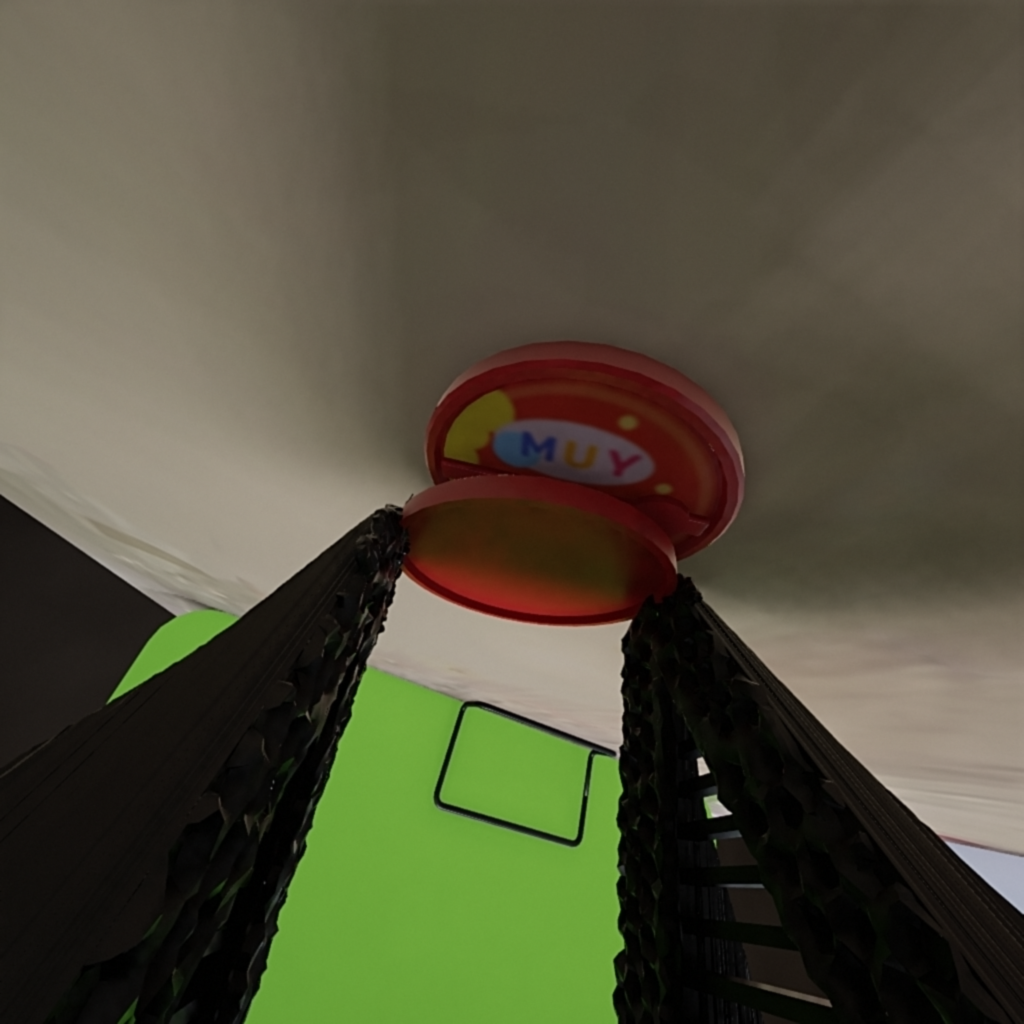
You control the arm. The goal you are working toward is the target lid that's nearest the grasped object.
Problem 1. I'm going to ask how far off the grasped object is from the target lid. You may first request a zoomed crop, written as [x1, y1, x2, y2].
[310, 250, 910, 850]
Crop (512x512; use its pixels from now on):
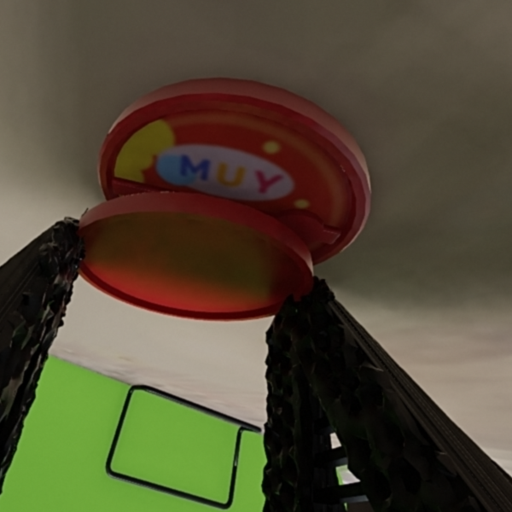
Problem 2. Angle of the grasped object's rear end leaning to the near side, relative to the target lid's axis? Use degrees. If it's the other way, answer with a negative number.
-1
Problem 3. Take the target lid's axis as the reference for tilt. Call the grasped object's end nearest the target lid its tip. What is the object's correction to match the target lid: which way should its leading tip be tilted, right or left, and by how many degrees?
Right, 6 degrees
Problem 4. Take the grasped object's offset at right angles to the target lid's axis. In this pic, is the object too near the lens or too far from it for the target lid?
Too far
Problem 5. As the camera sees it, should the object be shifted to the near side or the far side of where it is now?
the near side
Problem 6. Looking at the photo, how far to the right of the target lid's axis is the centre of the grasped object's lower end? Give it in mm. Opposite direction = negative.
-3.7
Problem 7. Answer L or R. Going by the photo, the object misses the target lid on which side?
L
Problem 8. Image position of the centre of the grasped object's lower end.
(188, 262)
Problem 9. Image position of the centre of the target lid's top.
(219, 212)
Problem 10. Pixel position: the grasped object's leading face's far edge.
(179, 302)
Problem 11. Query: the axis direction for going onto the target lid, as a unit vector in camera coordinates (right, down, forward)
[0.26, -0.80, 0.54]
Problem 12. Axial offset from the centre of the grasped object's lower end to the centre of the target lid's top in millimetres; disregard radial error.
5.3 mm
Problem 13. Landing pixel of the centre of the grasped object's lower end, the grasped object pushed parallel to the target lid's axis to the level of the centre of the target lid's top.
(193, 242)
